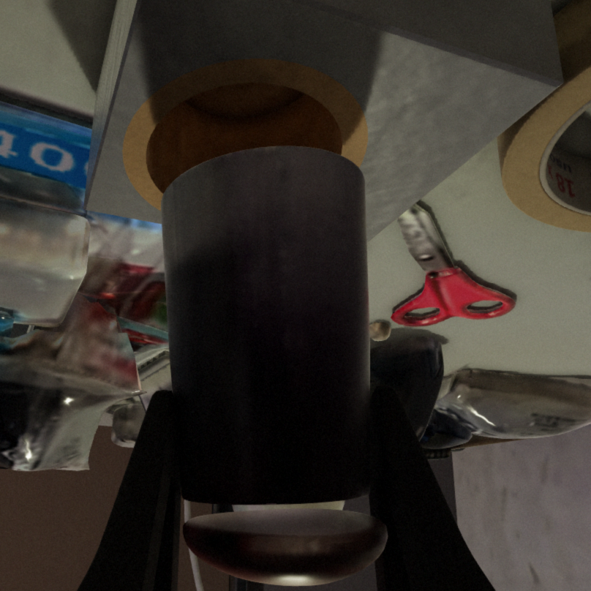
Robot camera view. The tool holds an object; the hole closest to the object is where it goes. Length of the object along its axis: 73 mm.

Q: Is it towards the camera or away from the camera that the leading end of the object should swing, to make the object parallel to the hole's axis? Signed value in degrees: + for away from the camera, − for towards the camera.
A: 9
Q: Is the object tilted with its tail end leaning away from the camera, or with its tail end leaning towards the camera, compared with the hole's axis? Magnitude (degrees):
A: away, 9°
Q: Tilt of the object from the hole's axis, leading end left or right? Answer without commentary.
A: left
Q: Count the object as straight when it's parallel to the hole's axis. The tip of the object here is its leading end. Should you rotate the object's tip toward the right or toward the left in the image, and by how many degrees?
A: Toward the right, 3°
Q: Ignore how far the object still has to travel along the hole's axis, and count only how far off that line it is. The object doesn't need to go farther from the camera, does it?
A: Yes, it does.
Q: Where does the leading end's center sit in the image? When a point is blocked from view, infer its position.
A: [259, 200]
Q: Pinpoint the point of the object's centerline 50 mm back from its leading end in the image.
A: [271, 449]
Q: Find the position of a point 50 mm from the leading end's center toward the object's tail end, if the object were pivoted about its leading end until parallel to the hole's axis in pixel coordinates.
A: [256, 446]
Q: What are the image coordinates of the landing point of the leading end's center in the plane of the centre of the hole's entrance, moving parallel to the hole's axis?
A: [260, 146]
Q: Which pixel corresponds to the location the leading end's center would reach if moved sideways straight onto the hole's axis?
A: [240, 214]
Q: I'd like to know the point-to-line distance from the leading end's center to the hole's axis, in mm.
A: 7.1 mm
